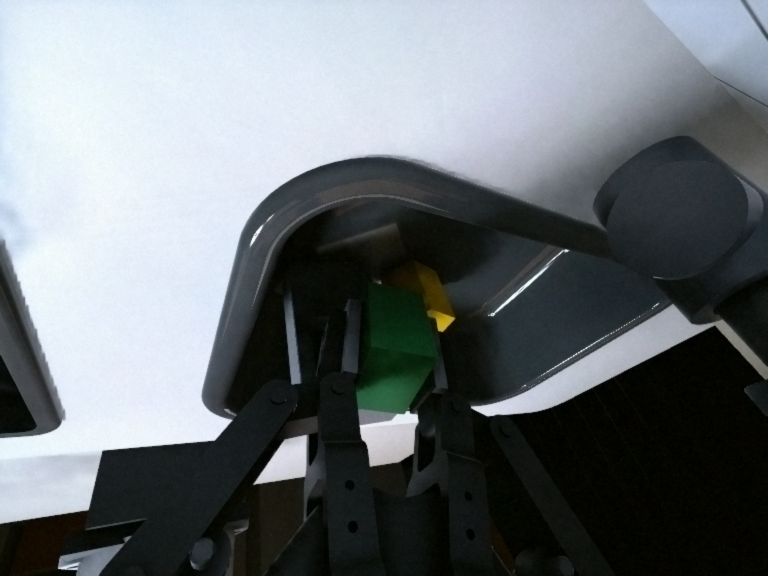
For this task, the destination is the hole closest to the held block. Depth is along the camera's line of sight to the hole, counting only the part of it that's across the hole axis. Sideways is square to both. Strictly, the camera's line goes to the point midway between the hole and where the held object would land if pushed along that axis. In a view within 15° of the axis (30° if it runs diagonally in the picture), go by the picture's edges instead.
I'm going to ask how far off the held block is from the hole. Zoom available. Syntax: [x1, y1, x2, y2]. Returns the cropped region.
[240, 260, 490, 510]
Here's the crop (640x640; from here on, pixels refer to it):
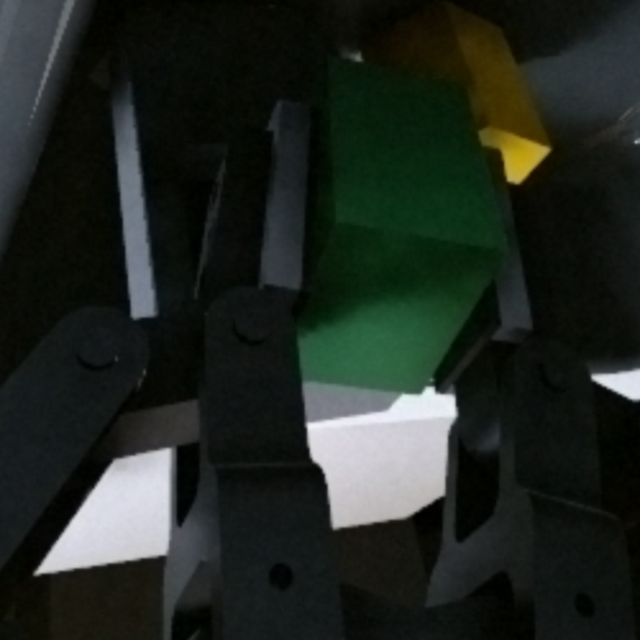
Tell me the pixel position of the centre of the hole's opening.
[262, 232]
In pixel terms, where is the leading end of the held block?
[339, 291]
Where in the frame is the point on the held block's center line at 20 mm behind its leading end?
[375, 216]
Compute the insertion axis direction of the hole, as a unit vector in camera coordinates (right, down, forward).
[-0.32, 0.63, 0.71]
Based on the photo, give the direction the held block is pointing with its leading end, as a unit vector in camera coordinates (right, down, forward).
[-0.32, 0.77, 0.56]
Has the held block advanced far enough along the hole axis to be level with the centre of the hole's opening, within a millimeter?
No
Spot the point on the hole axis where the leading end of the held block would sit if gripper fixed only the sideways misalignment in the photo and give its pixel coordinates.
[273, 210]
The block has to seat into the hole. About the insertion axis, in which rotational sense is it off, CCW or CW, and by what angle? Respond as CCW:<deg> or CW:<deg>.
CW:14
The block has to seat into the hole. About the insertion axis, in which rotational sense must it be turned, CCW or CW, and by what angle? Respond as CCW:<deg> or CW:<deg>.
CCW:14
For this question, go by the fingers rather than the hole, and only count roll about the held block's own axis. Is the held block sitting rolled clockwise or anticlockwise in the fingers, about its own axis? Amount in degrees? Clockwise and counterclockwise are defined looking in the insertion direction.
1 degree anticlockwise
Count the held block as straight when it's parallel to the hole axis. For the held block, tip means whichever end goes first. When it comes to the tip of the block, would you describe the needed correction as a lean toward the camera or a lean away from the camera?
Away
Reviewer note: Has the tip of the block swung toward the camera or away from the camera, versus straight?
The tip has swung 11° toward the camera.
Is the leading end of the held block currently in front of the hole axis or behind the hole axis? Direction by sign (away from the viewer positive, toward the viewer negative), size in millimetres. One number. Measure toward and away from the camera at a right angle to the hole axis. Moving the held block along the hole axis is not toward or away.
-8.0
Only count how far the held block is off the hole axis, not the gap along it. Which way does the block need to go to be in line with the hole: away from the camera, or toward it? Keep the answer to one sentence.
It needs to go away from the camera.
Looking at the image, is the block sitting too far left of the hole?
No
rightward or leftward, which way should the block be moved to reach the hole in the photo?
leftward
